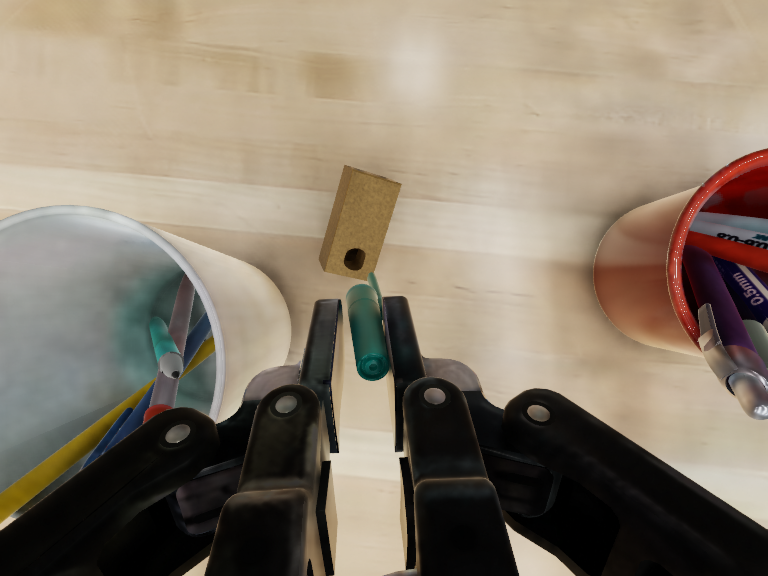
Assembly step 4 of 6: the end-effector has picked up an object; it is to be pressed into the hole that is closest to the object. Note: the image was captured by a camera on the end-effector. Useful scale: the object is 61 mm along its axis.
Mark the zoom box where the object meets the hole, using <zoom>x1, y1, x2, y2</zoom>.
<zoom>330, 210, 440, 320</zoom>
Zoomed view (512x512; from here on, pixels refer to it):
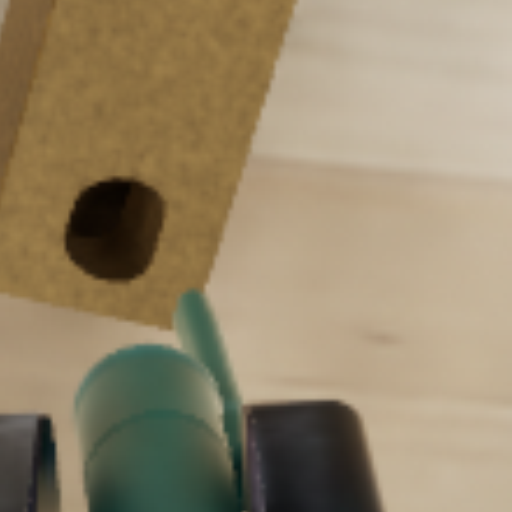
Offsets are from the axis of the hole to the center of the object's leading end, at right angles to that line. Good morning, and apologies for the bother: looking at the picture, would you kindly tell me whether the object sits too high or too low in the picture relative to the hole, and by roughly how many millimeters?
Too high, by 3.7 mm
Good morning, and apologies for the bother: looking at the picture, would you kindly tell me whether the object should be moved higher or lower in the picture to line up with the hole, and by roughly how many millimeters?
Lower, by 3.7 mm
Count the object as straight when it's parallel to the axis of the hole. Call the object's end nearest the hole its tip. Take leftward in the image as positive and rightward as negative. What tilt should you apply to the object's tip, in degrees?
9.1°
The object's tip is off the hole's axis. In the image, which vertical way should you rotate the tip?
Down
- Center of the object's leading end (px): (190, 305)
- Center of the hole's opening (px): (114, 229)
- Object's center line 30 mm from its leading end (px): (226, 475)
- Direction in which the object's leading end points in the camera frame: [-0.10, -0.38, 0.92]
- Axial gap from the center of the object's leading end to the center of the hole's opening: 32.5 mm
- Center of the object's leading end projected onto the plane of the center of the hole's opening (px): (106, 191)
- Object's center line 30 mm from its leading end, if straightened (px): (300, 457)
